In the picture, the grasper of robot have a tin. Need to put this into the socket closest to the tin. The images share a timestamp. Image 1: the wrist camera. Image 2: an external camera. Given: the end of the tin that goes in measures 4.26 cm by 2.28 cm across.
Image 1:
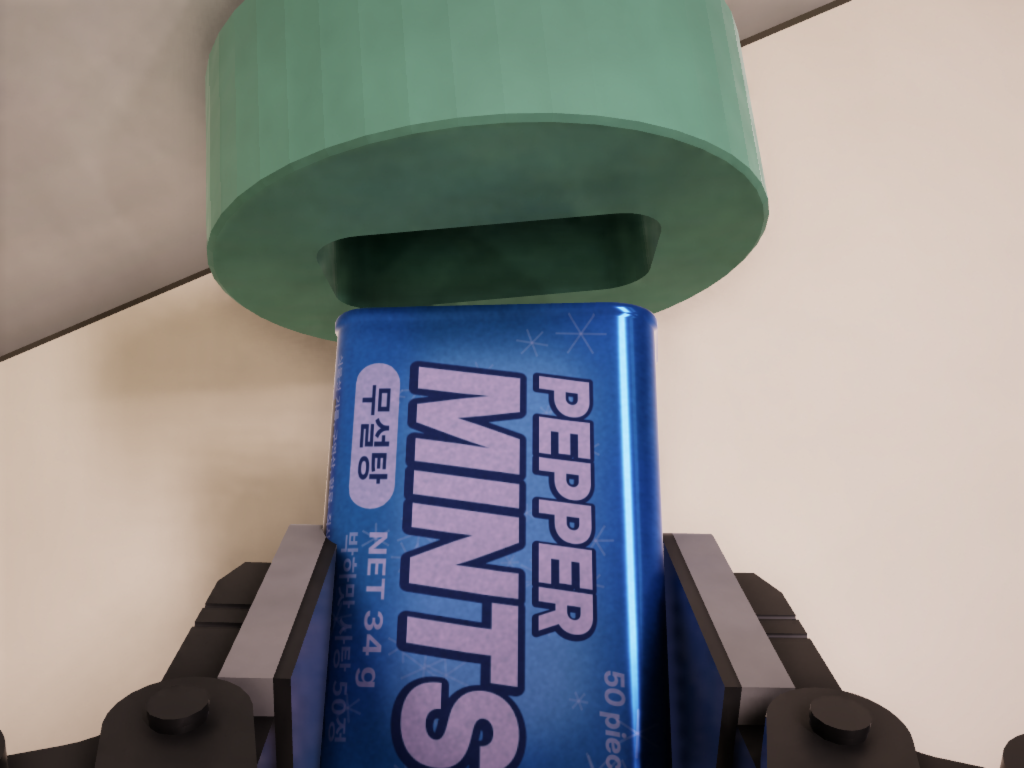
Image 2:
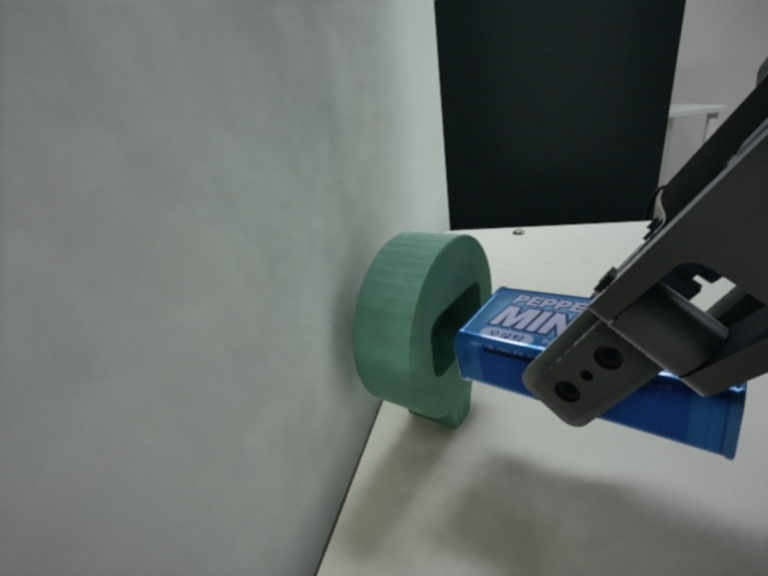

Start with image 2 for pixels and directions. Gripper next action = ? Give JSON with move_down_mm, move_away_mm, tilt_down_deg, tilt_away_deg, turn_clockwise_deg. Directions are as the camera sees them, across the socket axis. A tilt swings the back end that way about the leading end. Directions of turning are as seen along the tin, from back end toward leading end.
{"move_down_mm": 0.5, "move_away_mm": 0.0, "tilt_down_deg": 0, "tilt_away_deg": 8, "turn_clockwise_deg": 6}

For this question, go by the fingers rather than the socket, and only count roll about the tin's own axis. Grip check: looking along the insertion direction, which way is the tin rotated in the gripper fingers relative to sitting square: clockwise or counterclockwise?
Counterclockwise

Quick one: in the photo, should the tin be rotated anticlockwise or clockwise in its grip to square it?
It should be rotated clockwise in its grip.
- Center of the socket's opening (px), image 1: (491, 265)
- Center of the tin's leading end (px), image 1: (500, 337)
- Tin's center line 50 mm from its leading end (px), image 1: (486, 725)
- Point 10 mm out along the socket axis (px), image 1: (498, 332)
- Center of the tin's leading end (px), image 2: (484, 330)
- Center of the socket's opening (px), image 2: (458, 326)
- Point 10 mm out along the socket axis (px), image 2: (481, 331)
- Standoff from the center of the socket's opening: 10.9 mm
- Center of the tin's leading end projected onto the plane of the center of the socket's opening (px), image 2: (459, 325)
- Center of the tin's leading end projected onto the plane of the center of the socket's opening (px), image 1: (493, 263)

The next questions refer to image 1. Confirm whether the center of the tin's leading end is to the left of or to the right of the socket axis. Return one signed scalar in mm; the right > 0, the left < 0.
0.3
